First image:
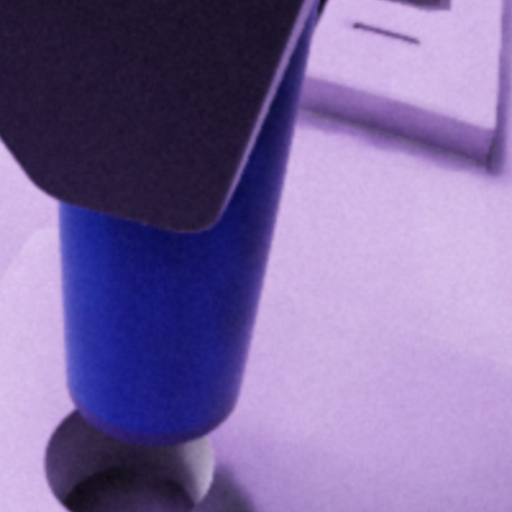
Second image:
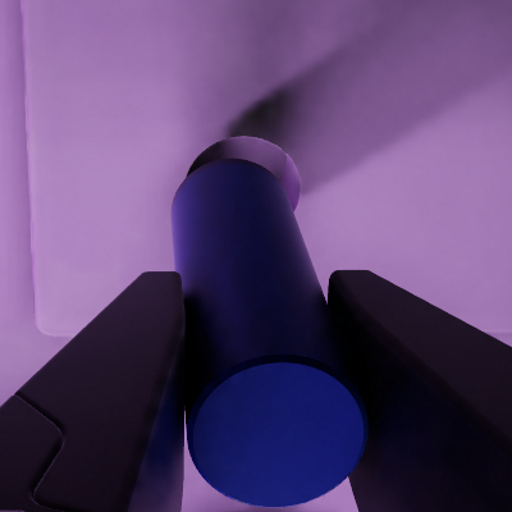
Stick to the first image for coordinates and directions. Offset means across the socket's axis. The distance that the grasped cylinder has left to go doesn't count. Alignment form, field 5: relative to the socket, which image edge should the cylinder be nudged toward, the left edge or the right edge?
Left edge
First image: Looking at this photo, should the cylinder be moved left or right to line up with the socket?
It should be moved left.
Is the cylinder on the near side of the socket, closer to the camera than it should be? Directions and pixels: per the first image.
No
